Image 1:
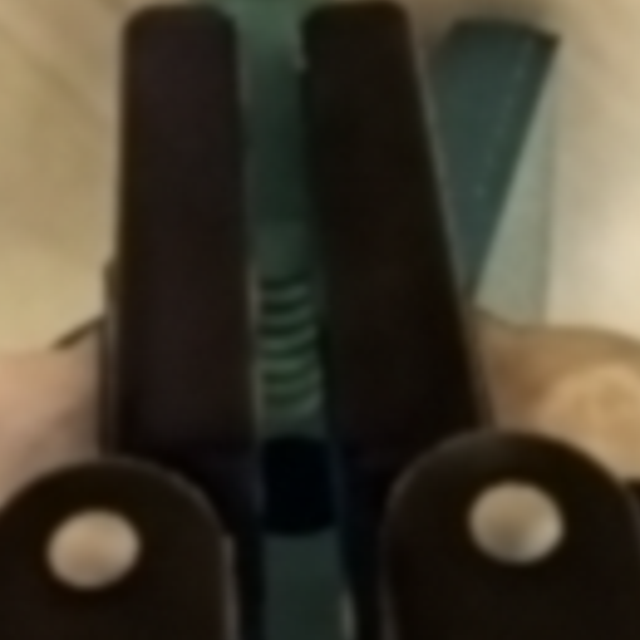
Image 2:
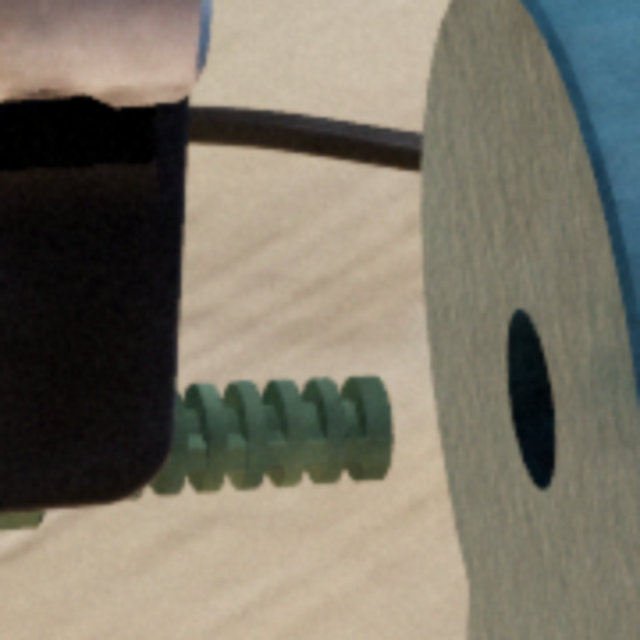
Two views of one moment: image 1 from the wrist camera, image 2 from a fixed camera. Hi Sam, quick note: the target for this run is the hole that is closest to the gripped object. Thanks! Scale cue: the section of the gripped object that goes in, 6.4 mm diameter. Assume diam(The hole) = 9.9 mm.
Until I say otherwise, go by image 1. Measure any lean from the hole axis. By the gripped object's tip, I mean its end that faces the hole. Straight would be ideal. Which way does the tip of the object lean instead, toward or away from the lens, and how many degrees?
Away from the lens, 5°
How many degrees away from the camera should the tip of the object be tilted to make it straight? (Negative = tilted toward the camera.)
-5°
